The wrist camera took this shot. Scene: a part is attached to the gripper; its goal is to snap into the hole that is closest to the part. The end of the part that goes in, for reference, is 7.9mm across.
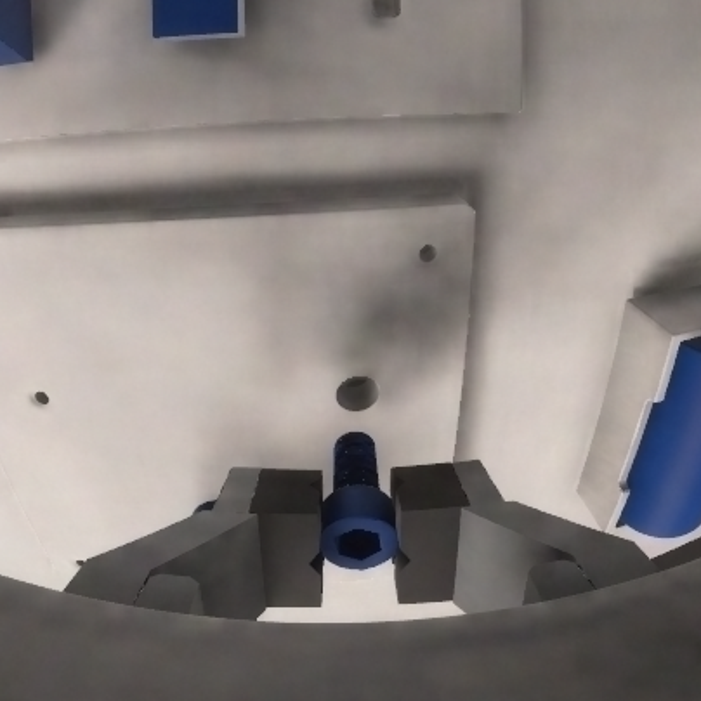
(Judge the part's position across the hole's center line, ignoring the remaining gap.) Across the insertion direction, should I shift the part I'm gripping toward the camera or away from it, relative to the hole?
I should shift it toward the camera.

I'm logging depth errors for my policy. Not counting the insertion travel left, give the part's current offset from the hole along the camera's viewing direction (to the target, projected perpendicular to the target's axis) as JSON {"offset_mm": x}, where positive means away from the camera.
{"offset_mm": 5.1}

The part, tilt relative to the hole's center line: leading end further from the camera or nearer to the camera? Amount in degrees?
Further, 9 deg

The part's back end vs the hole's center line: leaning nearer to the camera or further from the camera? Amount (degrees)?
Nearer, 9 deg

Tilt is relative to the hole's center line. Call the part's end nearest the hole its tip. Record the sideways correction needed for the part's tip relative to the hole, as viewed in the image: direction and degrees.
Left, 5°

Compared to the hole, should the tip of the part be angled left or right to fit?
Left.

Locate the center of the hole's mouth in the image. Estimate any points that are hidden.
x=358, y=394

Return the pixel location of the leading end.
x=354, y=446

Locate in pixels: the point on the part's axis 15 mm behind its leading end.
x=356, y=494

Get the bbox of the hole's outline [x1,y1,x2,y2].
[336, 376, 379, 411]

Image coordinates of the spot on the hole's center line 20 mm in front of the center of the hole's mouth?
x=374, y=459

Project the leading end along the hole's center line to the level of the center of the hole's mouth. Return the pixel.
x=347, y=416

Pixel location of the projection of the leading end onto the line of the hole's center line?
x=365, y=424
